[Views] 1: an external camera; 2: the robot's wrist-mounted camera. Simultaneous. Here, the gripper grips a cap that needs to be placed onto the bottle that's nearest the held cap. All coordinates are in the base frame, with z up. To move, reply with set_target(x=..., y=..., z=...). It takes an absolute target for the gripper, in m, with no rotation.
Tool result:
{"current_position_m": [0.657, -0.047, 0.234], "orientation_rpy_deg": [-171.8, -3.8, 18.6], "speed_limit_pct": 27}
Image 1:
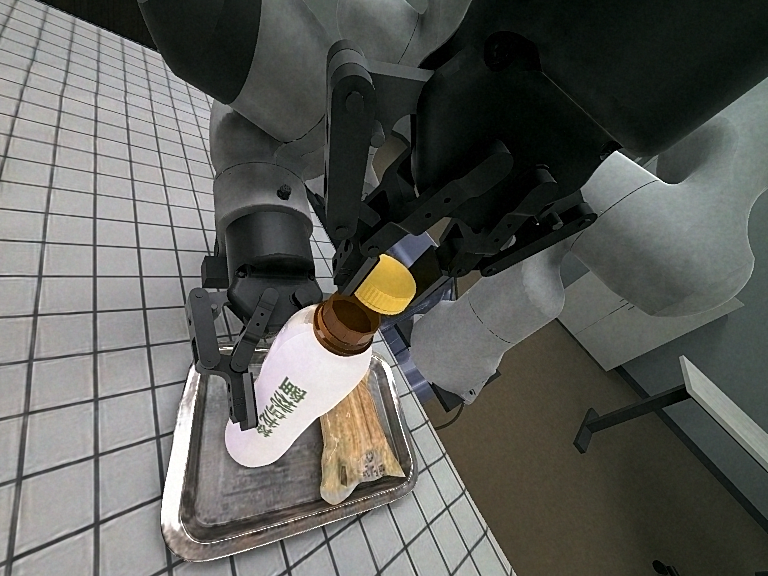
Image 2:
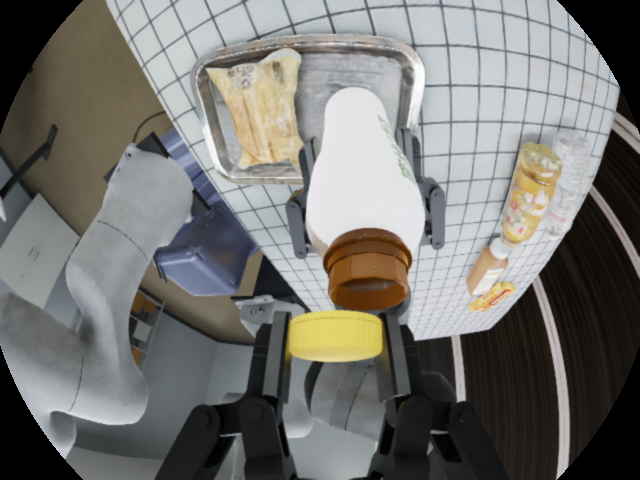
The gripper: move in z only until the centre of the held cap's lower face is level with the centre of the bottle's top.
set_target(x=0.657, y=-0.047, z=0.224)
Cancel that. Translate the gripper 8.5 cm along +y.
set_target(x=0.657, y=0.038, z=0.234)
